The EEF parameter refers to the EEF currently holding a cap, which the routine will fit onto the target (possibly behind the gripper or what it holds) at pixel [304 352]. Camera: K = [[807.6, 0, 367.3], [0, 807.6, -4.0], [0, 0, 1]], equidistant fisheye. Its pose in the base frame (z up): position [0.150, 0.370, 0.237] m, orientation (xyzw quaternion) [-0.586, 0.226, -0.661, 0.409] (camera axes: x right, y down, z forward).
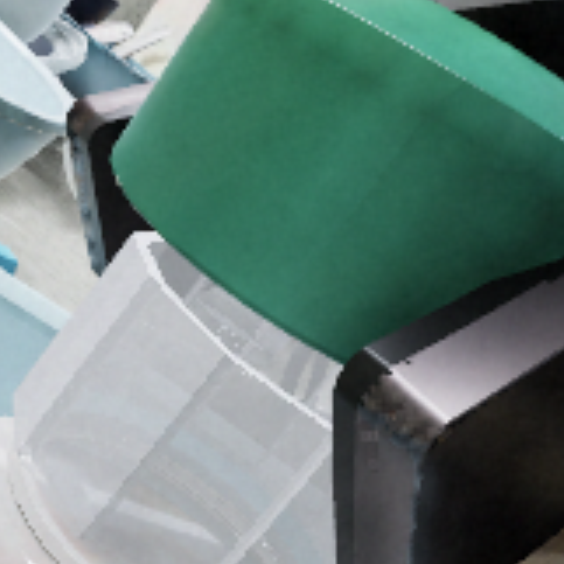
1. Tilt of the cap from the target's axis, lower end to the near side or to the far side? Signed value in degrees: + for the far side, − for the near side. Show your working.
Lower end at [319, 280]
20 mm back along its center line: [450, 77]
If it were straight, that would be at [460, 88]
The difference has a component of 4.9 px to the near side
At about 2.27 px/mm, that's 4.9 / 2.27 = 2.2 mm
Its tail end leans asin(2.2 / 20) = 6° that way, so its lower end points to the far side
Answer: +6
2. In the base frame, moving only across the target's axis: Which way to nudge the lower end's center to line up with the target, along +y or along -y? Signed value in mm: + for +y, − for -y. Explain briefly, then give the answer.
Move right ≈ 2.6 mm, along [0.00, -1.00, 0.00]
Move to the far side ≈ 0.8 mm, along [1.00, 0.00, 0.00]
y: 2.6 × -1.0 + 0.8 × 0.0 = -2.6 mm
Answer: -2.6
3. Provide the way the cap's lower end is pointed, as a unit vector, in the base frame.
[0.11, -0.06, -0.99]
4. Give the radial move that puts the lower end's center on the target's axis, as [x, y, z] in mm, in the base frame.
[0.8, -2.6, 0.0]
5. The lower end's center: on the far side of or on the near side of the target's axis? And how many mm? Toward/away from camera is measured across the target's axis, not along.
Near side, 0.8 mm
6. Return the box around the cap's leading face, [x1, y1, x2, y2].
[109, 147, 522, 427]
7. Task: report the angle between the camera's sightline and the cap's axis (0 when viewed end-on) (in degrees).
78 deg
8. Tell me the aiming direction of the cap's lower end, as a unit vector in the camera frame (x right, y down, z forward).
[-0.54, 0.83, -0.12]
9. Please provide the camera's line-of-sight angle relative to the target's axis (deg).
79 deg
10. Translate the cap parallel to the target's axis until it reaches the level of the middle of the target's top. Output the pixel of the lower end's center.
[277, 335]
